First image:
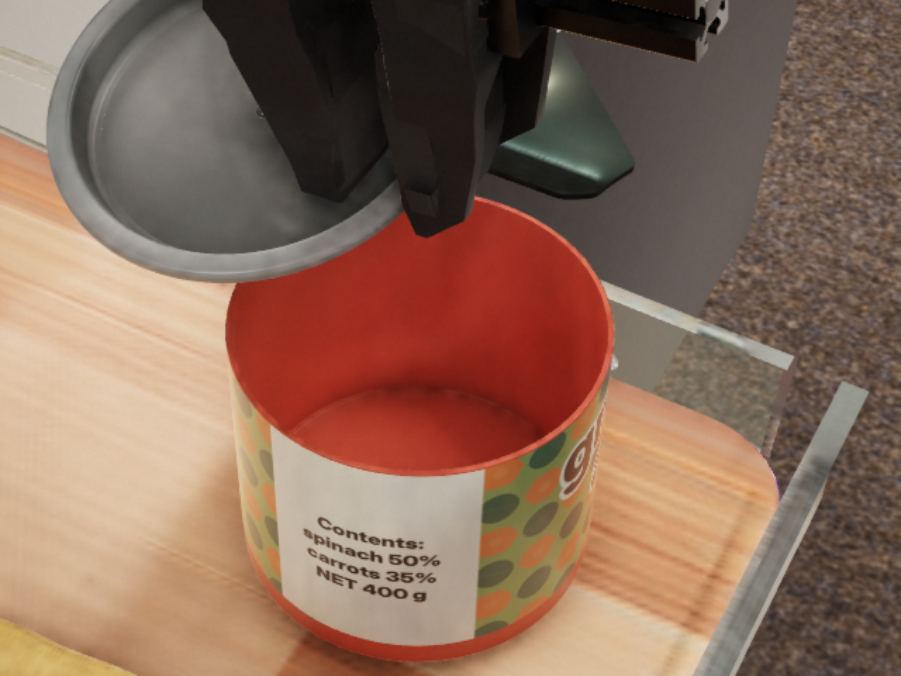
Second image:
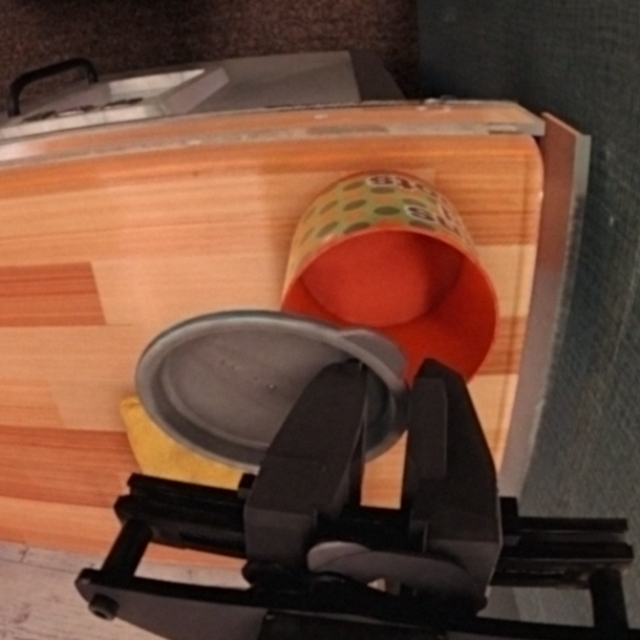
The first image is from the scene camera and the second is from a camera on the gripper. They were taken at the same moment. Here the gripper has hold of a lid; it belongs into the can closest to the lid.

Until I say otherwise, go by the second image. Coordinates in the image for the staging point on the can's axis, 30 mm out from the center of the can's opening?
[398, 397]

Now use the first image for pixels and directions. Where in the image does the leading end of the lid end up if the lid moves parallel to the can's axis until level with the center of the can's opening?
[271, 249]

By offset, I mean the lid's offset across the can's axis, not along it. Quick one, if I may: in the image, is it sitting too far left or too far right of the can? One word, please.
left

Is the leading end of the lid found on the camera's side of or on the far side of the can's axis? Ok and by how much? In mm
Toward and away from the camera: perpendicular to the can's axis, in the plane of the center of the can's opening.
17.7 mm to the far side

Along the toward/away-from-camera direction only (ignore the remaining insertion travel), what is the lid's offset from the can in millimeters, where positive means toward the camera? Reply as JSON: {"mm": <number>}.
{"mm": -17.7}

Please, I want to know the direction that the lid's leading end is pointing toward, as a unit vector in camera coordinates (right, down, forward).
[0.15, 0.49, 0.86]

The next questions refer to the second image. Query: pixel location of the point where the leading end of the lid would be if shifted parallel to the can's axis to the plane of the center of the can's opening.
[284, 326]

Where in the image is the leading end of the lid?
[274, 389]

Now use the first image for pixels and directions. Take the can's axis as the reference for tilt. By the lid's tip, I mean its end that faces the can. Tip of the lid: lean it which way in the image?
Left

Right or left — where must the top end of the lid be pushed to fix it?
It must be pushed to the right.

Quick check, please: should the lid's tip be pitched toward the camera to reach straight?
Yes

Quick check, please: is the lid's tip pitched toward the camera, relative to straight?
No

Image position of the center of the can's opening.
[420, 322]

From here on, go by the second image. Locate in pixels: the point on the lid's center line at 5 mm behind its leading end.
[271, 406]

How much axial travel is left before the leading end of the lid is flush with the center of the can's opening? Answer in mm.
29.0 mm

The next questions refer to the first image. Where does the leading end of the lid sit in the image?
[262, 118]

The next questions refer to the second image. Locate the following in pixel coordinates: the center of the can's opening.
[390, 330]
